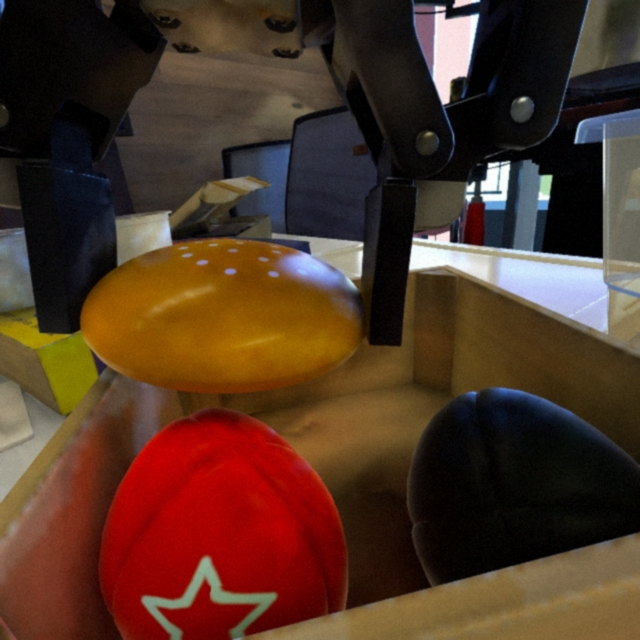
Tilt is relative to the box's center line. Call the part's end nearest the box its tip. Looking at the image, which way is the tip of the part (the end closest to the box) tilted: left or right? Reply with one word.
left
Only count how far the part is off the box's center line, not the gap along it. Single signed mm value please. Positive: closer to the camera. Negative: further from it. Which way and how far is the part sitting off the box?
-8.4
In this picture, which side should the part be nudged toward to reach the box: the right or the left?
It should be nudged toward the right.
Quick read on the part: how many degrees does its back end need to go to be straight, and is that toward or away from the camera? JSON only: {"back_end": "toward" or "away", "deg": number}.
{"back_end": "away", "deg": 4.2}
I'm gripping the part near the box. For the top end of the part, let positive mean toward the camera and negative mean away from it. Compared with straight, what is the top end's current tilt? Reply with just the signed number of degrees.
4.2
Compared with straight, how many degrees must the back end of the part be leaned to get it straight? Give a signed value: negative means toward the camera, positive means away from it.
+4.2°
